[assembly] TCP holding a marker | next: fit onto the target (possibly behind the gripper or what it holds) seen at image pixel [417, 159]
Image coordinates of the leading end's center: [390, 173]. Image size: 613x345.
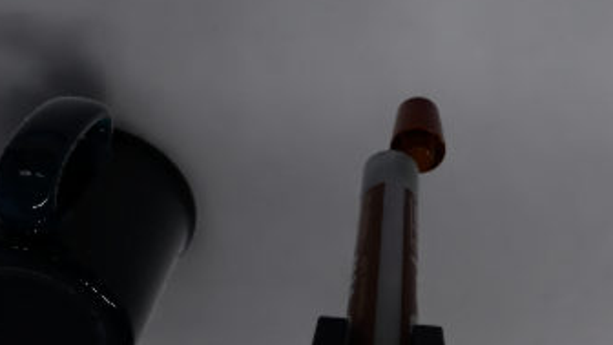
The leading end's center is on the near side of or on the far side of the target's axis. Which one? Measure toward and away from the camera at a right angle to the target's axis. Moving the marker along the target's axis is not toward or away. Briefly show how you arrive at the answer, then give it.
Leading end at [390, 173], target at [417, 159]
Gap along the axis ≈ 5.4 mm
Pushed straight on, it lands at [391, 163]
Its miss has a component of 4.7 px to the far side
Scale that way ≈ 2.63 px/mm
Offset = 4.7 / 2.63 = 1.8 mm
So: Far side

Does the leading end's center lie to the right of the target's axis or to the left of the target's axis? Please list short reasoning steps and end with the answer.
Leading end at [390, 173], target at [417, 159]
Gap along the axis ≈ 5.4 mm
Pushed straight on, it lands at [391, 163]
Its miss has a component of 26.2 px left
Scale that way ≈ 3.15 px/mm
Offset = 26.2 / 3.15 = 8.3 mm
So: Left
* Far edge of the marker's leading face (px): [390, 196]
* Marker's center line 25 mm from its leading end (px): [388, 222]
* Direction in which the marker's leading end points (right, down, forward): [0.06, -0.49, 0.87]
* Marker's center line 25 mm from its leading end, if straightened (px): [388, 223]
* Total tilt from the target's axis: 1 degree
